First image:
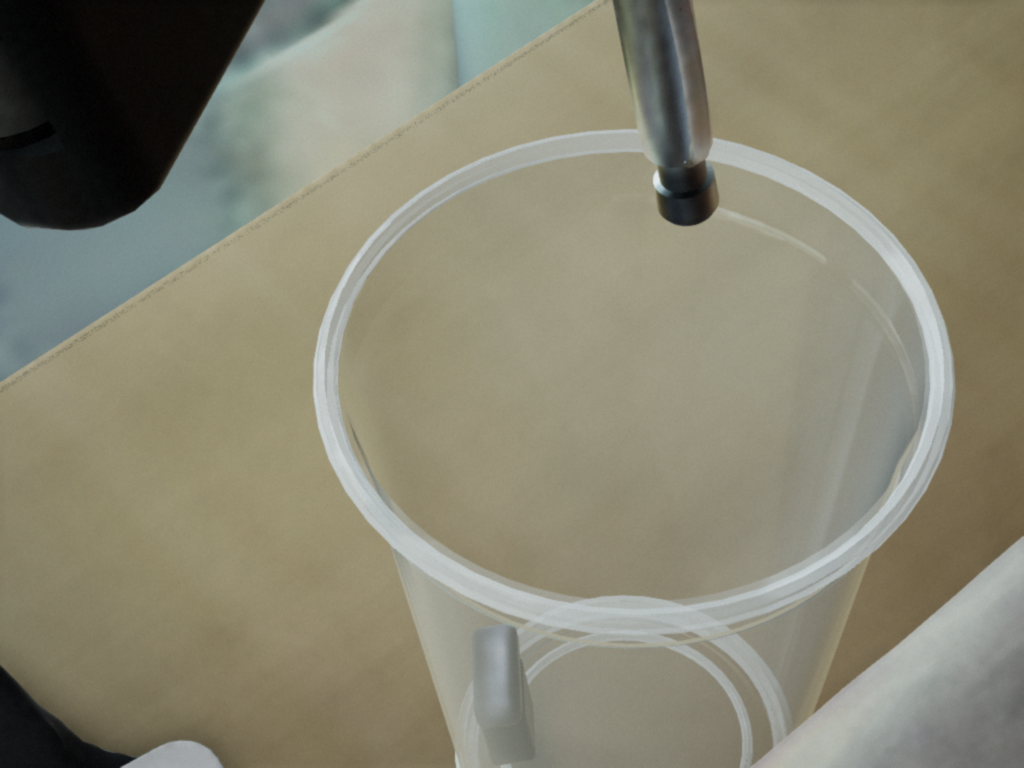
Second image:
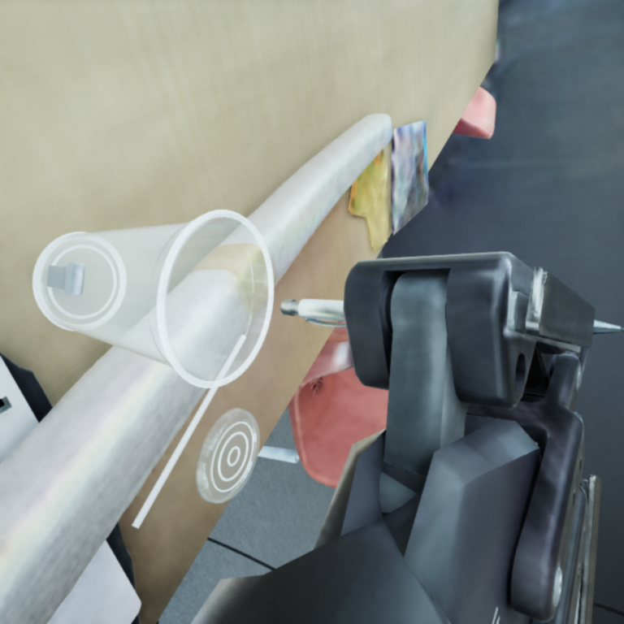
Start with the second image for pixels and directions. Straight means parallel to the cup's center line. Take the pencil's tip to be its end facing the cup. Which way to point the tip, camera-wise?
Toward the camera.

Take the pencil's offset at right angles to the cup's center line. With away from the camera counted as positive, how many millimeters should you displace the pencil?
-7.3 mm

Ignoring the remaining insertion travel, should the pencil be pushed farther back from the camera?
No.

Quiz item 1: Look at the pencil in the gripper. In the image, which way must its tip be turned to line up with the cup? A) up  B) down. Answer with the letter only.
A

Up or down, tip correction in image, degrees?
Up 3°
